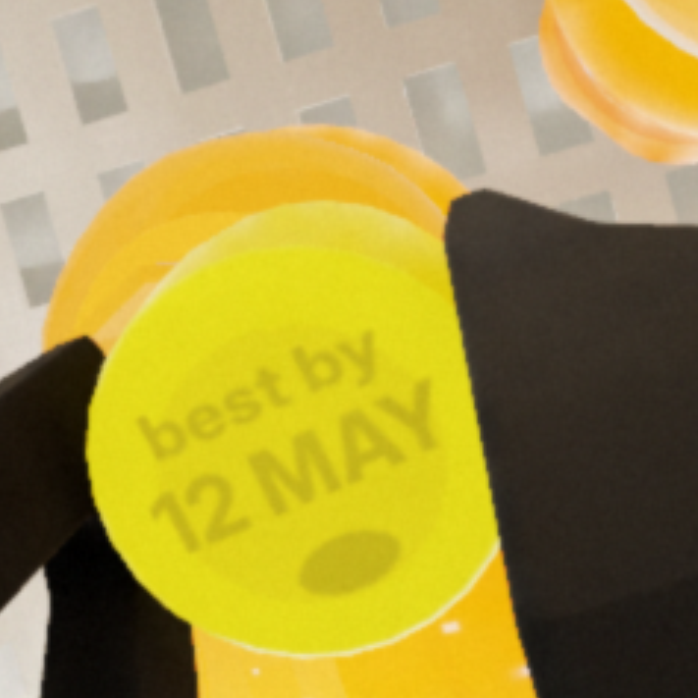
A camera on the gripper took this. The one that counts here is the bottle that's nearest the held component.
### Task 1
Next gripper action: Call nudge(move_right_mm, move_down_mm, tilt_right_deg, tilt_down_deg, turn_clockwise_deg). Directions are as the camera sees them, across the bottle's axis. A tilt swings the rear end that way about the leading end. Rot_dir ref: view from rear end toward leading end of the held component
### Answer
nudge(-12.6, 2.3, -3, -10, 0)
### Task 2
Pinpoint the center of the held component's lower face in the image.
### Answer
[326, 382]
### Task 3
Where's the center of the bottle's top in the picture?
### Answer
[190, 396]
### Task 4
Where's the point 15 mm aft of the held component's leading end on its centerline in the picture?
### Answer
[305, 446]
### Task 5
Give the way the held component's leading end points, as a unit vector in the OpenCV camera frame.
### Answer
[0.08, -0.25, 0.97]
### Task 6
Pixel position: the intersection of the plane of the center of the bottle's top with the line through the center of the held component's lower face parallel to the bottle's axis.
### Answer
[341, 370]
